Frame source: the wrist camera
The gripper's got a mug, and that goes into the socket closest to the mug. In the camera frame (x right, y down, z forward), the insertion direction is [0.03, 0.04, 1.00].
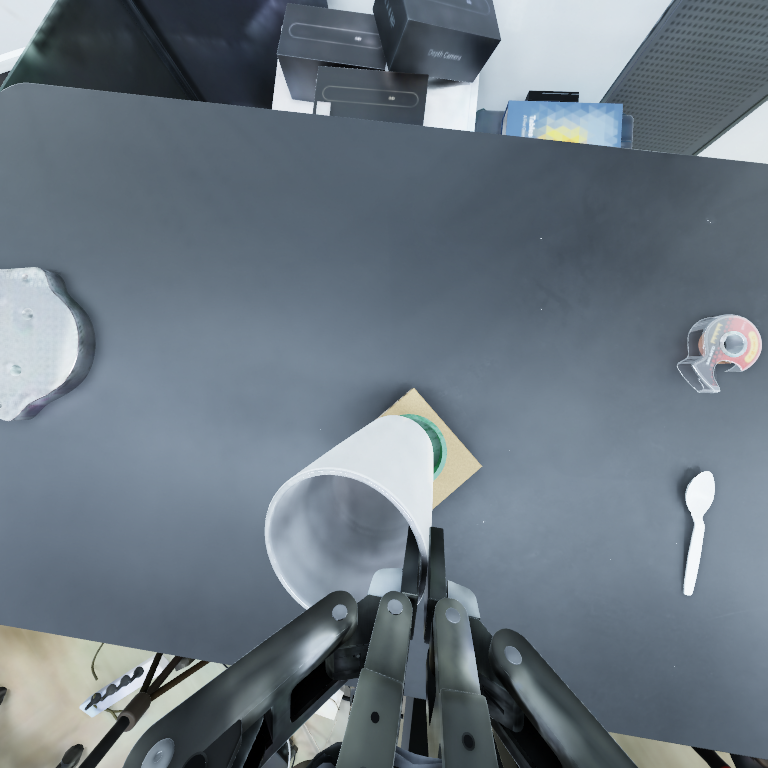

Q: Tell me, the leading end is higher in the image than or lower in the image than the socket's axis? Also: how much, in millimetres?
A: Higher, 10 mm
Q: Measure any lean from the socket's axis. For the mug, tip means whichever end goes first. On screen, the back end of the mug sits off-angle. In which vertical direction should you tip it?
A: Up
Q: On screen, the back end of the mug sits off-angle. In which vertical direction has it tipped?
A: Down
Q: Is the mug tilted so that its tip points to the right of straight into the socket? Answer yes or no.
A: yes
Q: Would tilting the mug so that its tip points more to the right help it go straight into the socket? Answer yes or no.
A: no
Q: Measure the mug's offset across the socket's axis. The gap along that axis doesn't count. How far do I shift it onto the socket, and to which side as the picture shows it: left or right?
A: 16 mm to the right
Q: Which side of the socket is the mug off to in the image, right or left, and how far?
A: Left, 16 mm
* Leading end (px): (395, 450)
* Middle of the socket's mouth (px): (409, 451)
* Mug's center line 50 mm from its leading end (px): (381, 476)
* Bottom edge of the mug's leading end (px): (397, 485)
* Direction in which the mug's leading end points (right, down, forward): [0.25, -0.14, 0.96]
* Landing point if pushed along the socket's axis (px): (395, 442)
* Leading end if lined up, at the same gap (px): (412, 461)
